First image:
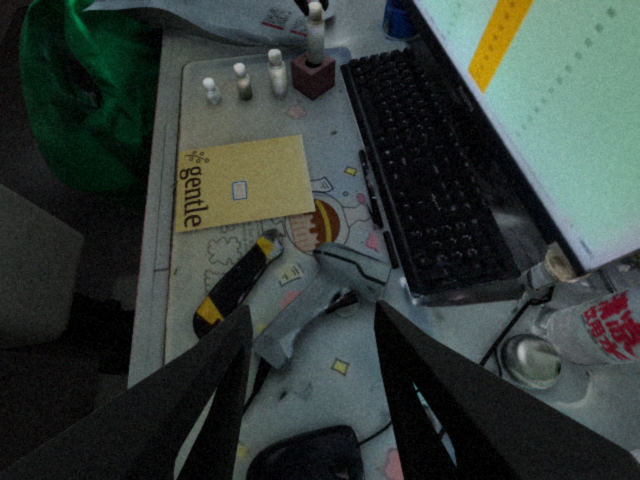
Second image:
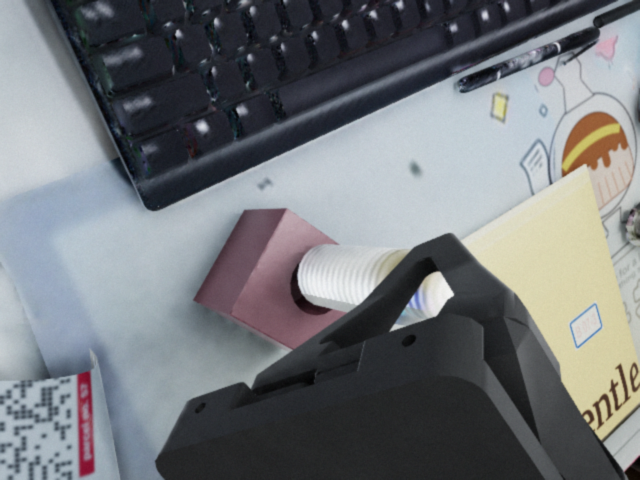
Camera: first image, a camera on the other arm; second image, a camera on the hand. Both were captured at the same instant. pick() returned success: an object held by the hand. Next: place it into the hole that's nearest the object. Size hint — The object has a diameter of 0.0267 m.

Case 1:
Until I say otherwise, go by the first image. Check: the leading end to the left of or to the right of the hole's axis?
right
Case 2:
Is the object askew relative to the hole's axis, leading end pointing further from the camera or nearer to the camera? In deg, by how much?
1° further
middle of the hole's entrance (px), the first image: (313, 62)
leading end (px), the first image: (316, 59)
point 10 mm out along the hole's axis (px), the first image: (313, 56)
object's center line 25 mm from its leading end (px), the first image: (315, 44)
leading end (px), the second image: (322, 274)
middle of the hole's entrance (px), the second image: (318, 284)
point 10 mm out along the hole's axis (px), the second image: (329, 286)
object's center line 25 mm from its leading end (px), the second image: (354, 279)
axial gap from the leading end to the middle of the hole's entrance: 5.7 mm
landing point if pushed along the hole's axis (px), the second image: (315, 273)
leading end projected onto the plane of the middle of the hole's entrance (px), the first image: (316, 62)
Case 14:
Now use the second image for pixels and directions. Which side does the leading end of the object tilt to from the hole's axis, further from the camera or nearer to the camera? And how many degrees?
1° nearer
